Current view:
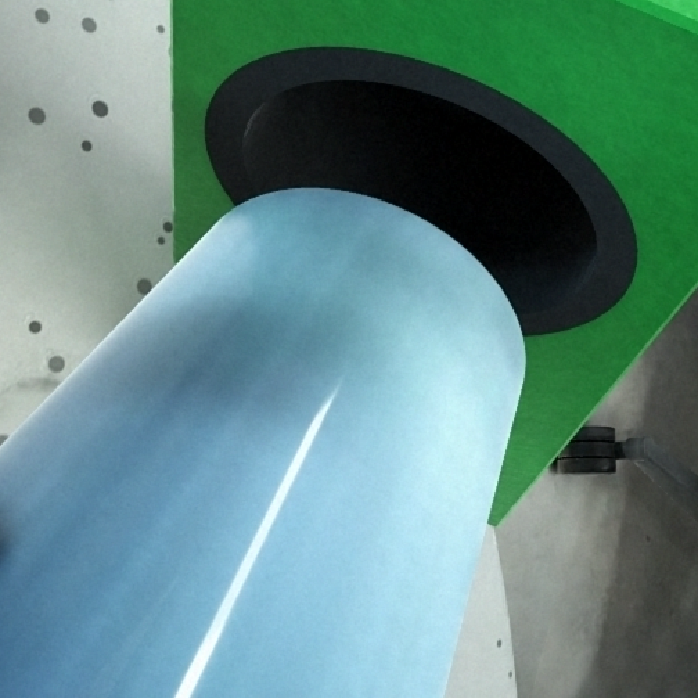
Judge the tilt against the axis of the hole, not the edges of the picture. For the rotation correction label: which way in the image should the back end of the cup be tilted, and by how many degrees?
Right, 4°
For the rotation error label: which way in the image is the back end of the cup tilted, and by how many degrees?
Left, 4°
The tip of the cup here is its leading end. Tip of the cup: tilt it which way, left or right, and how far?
4° to the left
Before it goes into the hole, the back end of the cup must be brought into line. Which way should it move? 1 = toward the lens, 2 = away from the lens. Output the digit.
2
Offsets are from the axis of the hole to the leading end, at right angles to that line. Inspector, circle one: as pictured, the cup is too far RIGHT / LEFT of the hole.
Left
